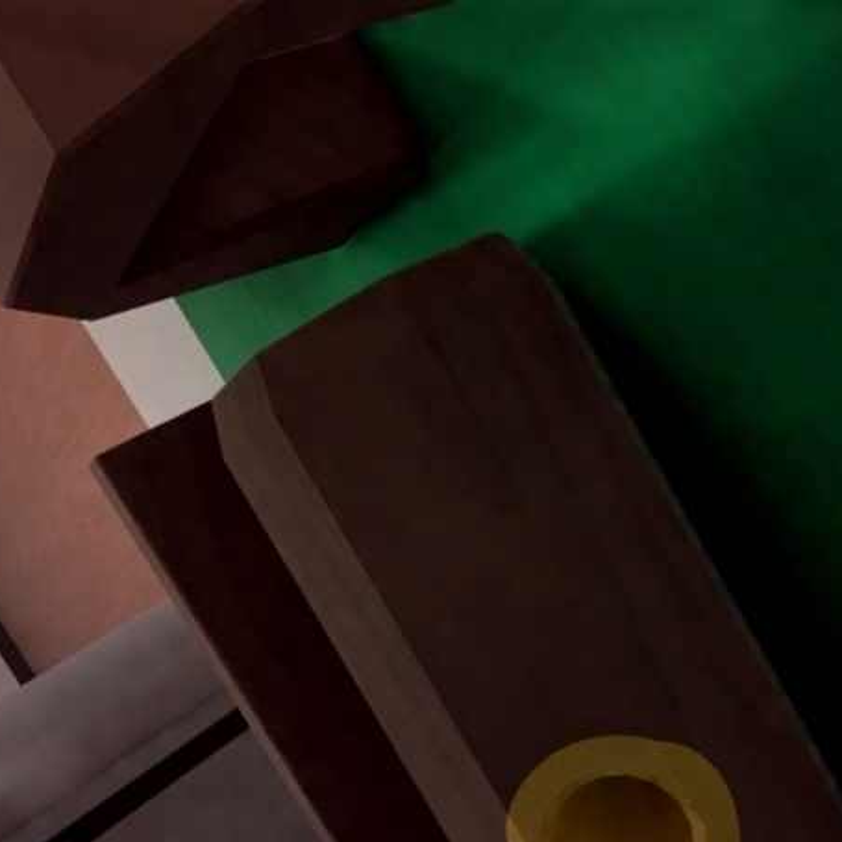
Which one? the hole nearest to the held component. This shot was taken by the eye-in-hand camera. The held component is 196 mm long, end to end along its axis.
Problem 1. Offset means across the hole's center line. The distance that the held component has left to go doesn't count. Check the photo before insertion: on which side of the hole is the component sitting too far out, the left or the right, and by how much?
The left, 5.8 mm
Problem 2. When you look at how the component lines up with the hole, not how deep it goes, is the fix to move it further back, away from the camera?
No
